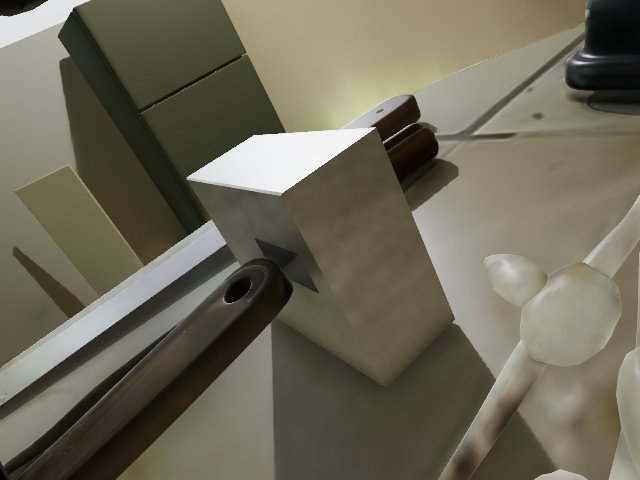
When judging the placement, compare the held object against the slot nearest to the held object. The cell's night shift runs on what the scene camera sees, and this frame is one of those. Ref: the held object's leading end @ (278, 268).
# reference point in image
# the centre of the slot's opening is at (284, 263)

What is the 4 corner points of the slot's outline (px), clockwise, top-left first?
(253, 237), (297, 253), (320, 294), (274, 272)
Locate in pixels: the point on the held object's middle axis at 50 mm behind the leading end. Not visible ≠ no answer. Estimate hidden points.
(137, 405)
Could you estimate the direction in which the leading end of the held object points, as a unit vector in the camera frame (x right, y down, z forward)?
[0.68, -0.67, 0.29]
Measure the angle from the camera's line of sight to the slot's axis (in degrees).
74°
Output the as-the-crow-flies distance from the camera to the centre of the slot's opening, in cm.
13.6 cm
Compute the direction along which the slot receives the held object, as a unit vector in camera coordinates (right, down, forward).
[0.74, -0.57, 0.36]
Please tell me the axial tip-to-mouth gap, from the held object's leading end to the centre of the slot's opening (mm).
2.2 mm
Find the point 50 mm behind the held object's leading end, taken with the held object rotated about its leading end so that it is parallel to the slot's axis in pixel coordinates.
(120, 389)
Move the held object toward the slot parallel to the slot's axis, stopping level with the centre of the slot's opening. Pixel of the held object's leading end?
(284, 263)
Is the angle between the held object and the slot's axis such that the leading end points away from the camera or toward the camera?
toward
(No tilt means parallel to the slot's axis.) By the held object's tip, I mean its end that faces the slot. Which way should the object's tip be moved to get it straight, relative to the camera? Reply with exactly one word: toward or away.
away
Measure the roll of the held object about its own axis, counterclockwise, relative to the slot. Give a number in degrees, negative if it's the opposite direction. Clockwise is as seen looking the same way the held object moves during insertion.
-1
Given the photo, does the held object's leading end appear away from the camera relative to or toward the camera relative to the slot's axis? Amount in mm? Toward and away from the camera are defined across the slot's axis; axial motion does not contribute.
toward, 0.3 mm
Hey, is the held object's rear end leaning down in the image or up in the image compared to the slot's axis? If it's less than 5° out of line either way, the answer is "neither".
down
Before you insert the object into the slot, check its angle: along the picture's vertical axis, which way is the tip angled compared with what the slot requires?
Up
